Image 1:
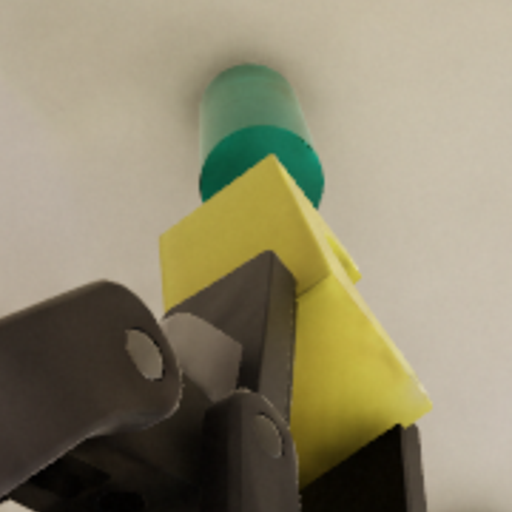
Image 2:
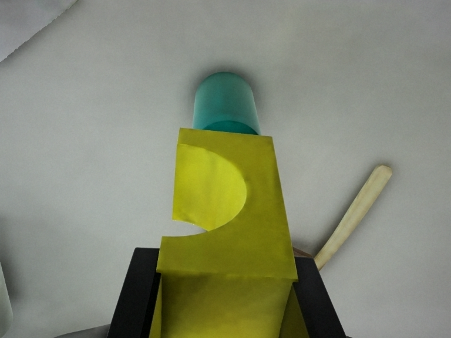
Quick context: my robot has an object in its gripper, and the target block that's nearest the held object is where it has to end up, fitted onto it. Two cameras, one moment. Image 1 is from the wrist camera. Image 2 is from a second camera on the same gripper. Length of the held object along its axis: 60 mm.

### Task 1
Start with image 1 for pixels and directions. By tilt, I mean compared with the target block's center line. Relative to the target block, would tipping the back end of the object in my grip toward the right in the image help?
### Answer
No
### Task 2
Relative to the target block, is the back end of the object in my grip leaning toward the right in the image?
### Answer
Yes
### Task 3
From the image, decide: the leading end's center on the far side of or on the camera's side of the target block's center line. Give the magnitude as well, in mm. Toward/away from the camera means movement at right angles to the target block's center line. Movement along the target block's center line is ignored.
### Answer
Far side, 5.5 mm
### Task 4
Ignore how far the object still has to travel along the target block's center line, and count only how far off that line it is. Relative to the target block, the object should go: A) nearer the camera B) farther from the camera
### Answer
A
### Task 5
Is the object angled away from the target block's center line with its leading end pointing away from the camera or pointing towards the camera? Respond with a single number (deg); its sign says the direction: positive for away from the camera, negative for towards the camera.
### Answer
1
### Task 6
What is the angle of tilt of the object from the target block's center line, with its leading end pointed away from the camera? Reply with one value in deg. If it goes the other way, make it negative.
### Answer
1
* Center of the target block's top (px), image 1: (262, 186)
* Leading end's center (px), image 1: (256, 248)
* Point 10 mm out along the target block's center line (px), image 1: (264, 202)
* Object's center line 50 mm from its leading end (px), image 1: (295, 366)
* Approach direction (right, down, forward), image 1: [0.01, -0.39, 0.92]
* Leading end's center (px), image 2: (221, 170)
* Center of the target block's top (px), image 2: (227, 156)
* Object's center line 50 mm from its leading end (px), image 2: (220, 285)
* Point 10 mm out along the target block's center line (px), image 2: (228, 168)
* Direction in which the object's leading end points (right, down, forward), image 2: [0.00, -0.55, 0.83]
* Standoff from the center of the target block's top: 21.1 mm
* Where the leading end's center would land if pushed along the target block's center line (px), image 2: (220, 142)
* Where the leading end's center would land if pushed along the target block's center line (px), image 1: (251, 210)
